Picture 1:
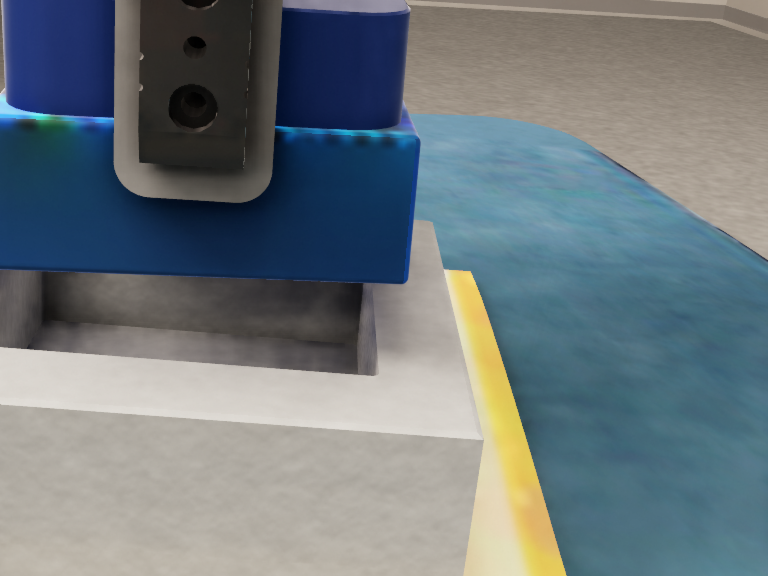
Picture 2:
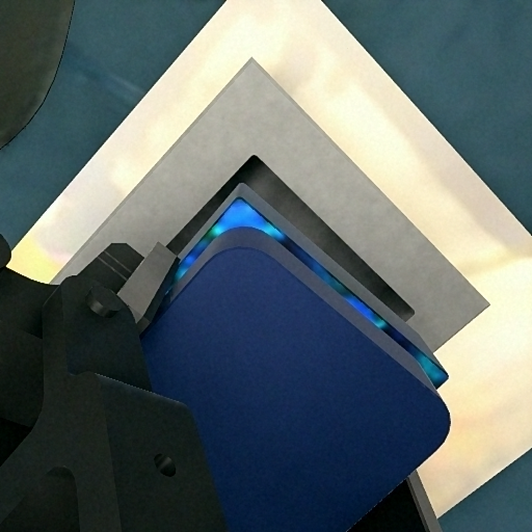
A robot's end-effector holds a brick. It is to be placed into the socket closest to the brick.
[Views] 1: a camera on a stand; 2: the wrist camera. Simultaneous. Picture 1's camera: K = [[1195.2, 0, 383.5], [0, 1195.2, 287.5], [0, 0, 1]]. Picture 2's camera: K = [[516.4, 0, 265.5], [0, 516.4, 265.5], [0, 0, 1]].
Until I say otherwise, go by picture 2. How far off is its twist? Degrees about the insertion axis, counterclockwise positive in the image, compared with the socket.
+3.1

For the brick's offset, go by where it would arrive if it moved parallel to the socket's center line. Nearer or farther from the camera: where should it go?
nearer

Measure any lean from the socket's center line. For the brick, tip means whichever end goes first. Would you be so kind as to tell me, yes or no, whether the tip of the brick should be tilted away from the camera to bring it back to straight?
No

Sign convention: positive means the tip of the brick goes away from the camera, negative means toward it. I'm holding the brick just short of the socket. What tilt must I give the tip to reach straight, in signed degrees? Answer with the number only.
-1.7
